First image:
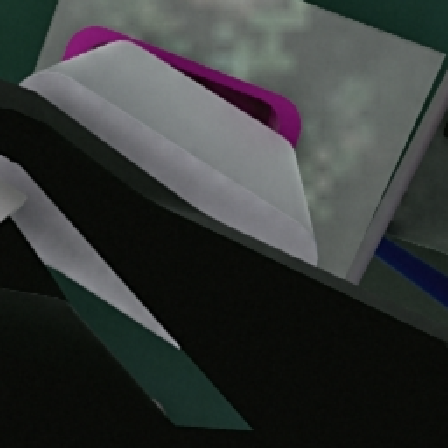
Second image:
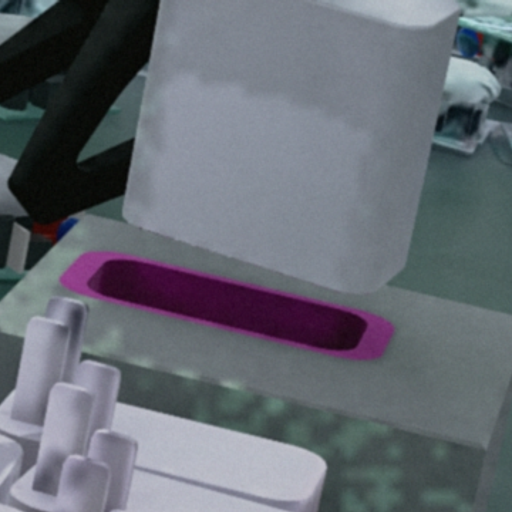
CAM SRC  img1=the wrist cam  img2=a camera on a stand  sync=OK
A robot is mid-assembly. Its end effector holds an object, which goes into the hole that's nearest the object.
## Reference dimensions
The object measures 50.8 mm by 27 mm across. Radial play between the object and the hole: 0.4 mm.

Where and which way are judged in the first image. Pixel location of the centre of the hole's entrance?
(168, 123)
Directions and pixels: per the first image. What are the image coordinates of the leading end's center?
(178, 140)
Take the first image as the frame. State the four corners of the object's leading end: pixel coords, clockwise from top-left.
(112, 29), (307, 152), (240, 246), (55, 128)
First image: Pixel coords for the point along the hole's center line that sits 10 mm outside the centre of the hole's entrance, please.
(163, 129)
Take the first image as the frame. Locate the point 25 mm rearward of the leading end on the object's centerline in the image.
(161, 172)
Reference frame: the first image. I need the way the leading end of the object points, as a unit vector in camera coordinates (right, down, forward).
[0.16, -0.20, 0.97]
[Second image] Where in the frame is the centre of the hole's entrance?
(228, 303)
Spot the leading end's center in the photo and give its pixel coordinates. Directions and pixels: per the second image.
(263, 240)
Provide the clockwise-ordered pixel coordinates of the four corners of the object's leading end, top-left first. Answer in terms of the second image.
(110, 219), (168, 183), (414, 261), (365, 301)
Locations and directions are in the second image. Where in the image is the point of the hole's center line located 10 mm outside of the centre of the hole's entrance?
(238, 253)
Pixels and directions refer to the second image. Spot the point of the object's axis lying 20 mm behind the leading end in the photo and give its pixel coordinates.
(283, 139)
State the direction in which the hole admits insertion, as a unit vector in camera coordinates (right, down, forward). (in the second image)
[-0.19, 0.94, 0.29]
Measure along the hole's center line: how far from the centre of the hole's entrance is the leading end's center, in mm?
14 mm
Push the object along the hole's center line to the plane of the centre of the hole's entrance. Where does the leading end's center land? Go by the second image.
(249, 309)
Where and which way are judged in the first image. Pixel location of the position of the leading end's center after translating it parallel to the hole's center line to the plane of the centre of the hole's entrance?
(183, 131)
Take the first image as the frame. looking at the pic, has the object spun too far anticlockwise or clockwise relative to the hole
clockwise
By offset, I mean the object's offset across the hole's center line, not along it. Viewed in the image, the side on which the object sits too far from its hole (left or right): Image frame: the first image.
Right
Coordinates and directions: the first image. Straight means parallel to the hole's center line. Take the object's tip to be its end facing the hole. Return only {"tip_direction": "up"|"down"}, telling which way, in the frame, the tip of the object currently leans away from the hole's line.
{"tip_direction": "up"}
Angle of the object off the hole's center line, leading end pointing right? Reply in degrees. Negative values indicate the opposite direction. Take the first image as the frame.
+2
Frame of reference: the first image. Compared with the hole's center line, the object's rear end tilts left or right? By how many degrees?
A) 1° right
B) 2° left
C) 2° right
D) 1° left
B
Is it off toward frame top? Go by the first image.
No
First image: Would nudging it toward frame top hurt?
No
